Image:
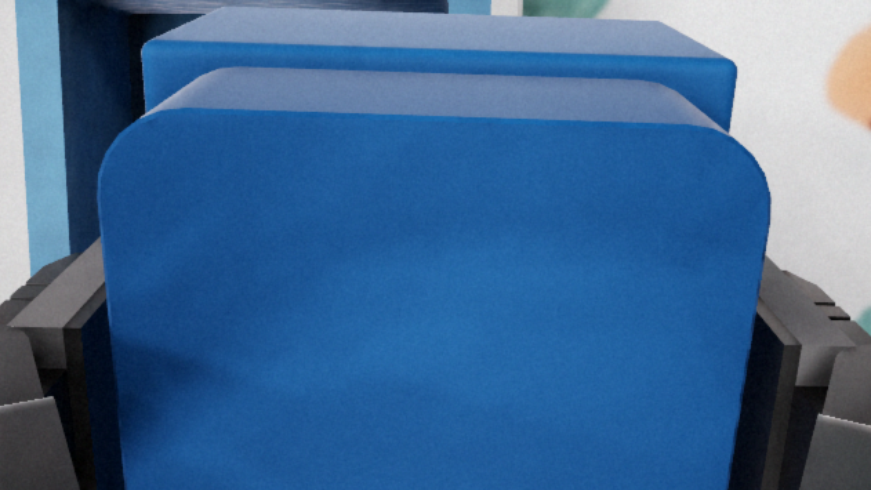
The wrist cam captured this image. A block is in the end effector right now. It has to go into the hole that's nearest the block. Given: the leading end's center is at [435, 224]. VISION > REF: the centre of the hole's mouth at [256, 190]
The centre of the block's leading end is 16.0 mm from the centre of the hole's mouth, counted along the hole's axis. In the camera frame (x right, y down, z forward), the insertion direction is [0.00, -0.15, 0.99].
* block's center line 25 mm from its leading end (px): [432, 287]
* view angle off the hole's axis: 12 deg
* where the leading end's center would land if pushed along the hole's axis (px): [435, 212]
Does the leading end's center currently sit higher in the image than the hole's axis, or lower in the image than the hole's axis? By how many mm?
3.8 mm lower
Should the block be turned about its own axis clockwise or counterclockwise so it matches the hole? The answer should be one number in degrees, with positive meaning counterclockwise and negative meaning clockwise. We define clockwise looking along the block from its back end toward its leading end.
1
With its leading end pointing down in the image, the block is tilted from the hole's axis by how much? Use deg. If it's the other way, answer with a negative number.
-11
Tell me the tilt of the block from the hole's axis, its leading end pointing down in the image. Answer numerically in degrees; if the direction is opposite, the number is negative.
-11
